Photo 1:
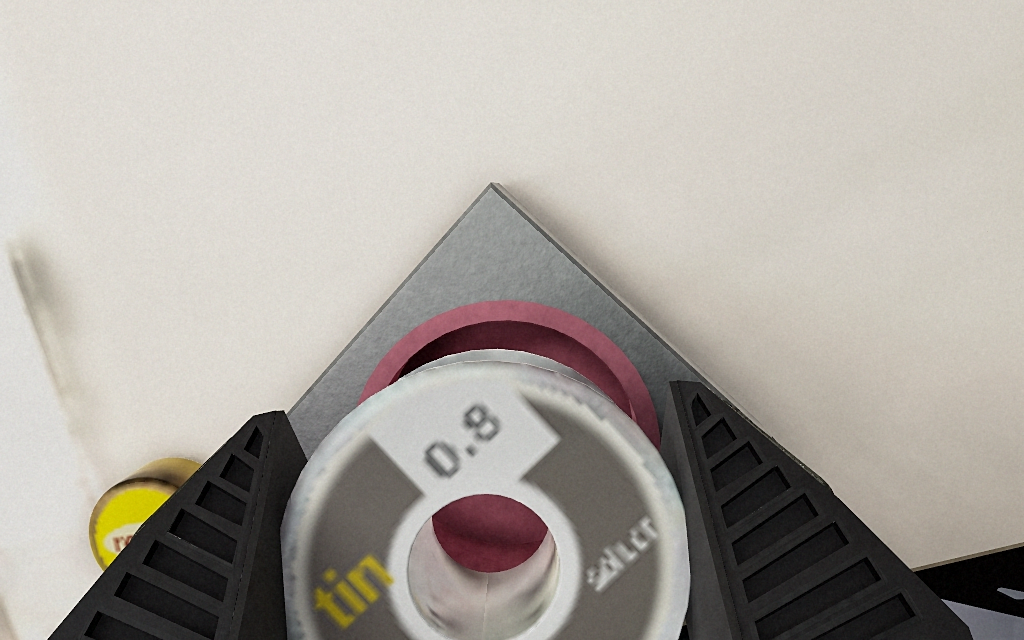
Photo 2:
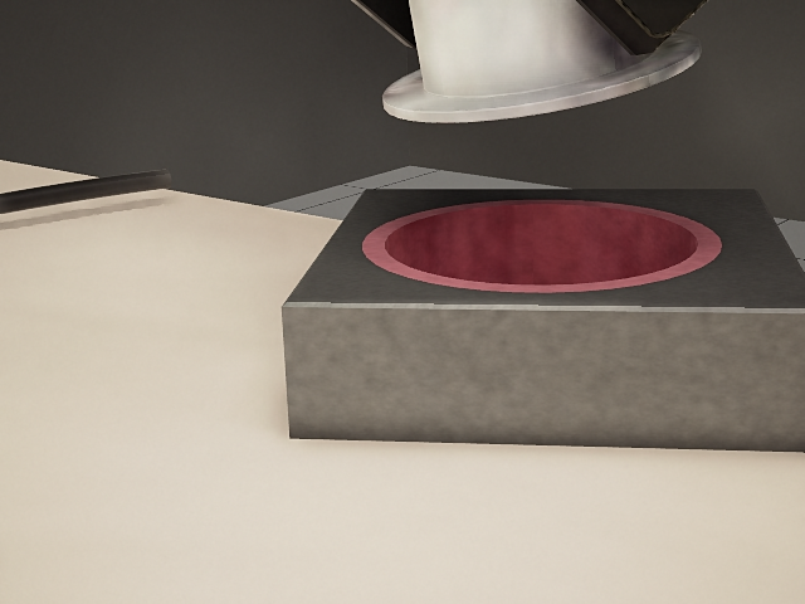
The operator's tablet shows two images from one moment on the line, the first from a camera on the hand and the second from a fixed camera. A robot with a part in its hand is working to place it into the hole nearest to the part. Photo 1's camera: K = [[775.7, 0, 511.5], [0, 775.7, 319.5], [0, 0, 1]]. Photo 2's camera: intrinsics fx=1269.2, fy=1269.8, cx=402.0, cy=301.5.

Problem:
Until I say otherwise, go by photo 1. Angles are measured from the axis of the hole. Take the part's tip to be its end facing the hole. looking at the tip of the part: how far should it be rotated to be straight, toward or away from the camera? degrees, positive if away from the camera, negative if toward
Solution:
-9°
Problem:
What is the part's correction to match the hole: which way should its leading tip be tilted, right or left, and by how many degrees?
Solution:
Right, 2 degrees
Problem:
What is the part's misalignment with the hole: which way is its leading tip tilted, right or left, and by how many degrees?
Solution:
Left, 2 degrees
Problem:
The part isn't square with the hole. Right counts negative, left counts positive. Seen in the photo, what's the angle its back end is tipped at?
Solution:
-2°
